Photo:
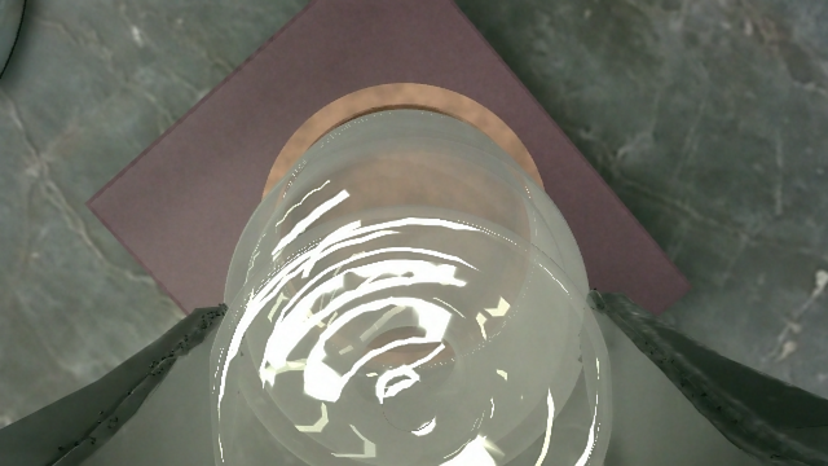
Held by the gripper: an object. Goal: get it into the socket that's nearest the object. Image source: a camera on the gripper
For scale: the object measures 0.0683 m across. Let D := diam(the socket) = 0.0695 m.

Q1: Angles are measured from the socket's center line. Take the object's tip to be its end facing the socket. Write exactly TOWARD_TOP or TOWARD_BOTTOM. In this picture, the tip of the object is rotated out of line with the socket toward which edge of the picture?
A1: TOWARD_TOP
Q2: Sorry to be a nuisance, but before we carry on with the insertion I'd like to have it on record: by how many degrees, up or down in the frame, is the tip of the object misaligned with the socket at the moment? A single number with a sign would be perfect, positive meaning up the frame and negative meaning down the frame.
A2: +4°
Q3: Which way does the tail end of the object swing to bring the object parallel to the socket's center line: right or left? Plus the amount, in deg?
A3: 0°
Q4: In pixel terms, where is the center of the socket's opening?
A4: [404, 230]
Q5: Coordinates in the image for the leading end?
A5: [405, 244]
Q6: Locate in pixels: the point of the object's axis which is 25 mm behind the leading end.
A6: [406, 266]
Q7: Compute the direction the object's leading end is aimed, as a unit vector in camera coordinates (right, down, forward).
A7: [-0.01, -0.19, 0.98]
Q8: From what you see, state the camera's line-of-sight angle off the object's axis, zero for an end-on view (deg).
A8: 12
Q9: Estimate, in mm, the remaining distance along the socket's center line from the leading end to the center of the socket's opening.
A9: Can't tell exactly when looking along the axis: probably 19 to 47 mm. A side view would help.
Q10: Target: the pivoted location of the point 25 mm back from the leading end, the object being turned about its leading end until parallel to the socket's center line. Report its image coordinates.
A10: [406, 259]
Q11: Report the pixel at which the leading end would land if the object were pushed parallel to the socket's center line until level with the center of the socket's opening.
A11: [405, 232]
